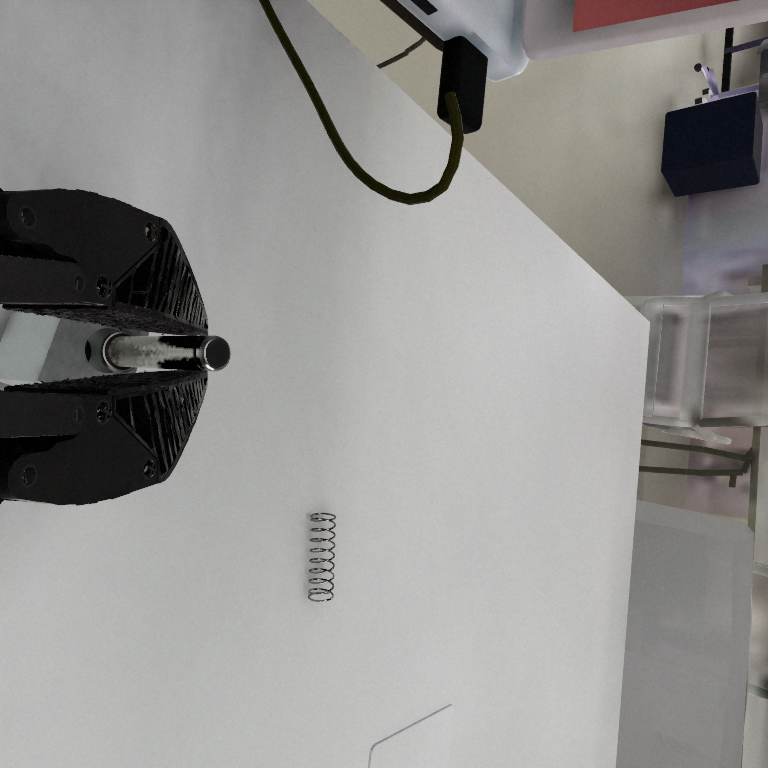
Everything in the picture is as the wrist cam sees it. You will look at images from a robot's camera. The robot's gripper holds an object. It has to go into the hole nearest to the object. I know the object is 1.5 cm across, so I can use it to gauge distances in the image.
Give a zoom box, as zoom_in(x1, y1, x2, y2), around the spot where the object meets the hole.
zoom_in(50, 260, 220, 430)
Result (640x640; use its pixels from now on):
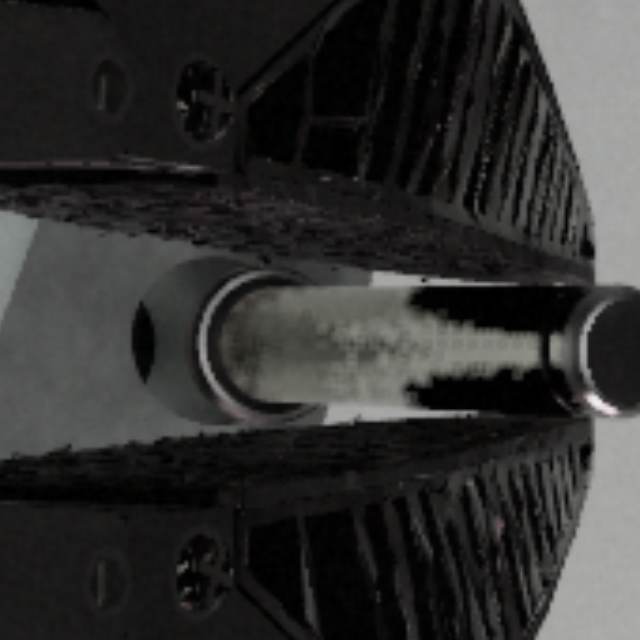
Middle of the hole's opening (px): (218, 341)
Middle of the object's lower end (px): (262, 344)
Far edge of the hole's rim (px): (300, 340)
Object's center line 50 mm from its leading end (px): (574, 351)
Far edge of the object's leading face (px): (337, 344)
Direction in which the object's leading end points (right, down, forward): [-0.79, -0.05, 0.62]
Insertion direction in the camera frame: [-0.78, -0.03, 0.62]
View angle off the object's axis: 27°
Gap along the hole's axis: 0.9 mm
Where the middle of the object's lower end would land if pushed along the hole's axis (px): (257, 344)
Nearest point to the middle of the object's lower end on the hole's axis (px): (223, 341)
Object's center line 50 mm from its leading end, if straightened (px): (568, 343)
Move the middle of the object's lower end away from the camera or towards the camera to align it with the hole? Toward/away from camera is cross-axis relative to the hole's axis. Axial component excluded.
Towards
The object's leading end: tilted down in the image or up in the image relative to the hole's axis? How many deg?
Up, 1°
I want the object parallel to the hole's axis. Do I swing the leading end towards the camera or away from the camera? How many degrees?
Away, 1°
